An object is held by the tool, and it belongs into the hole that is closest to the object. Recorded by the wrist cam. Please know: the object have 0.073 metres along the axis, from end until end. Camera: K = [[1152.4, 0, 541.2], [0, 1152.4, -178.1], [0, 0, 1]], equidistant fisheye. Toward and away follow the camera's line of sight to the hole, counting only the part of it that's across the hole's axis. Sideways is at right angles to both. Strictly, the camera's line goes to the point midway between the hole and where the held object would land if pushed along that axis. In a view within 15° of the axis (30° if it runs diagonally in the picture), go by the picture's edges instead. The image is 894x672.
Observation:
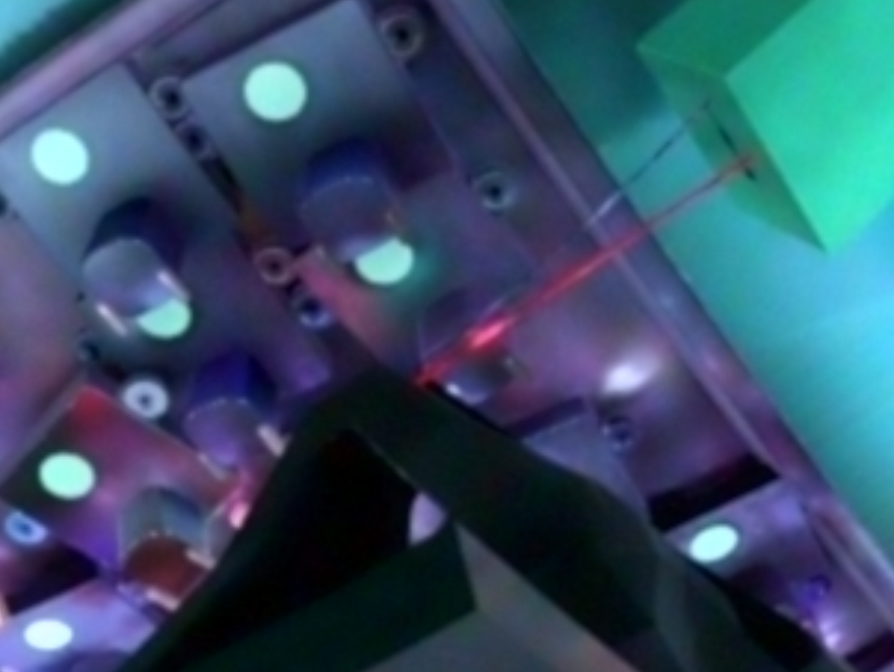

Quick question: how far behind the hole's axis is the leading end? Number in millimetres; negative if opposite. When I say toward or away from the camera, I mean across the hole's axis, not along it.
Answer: -8.4
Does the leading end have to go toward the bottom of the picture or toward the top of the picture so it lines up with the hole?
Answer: down
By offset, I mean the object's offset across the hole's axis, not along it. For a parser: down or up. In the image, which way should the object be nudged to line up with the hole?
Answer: down
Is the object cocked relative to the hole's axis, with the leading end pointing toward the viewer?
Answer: yes
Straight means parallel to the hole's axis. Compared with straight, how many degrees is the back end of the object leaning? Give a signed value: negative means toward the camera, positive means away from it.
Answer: +9°
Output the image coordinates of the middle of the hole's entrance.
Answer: (730, 144)
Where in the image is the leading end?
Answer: (733, 129)
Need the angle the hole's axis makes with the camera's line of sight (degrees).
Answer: 73°
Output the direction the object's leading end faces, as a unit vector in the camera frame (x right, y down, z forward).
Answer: [0.79, -0.59, 0.18]
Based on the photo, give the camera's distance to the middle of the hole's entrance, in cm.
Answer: 16.9 cm
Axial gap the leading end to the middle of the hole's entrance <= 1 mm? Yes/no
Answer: yes
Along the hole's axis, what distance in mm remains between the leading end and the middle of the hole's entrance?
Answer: 0.7 mm
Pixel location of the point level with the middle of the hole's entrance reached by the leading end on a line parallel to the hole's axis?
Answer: (736, 125)
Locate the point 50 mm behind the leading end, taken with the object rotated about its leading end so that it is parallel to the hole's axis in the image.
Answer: (448, 365)
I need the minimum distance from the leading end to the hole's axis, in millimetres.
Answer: 8.5 mm
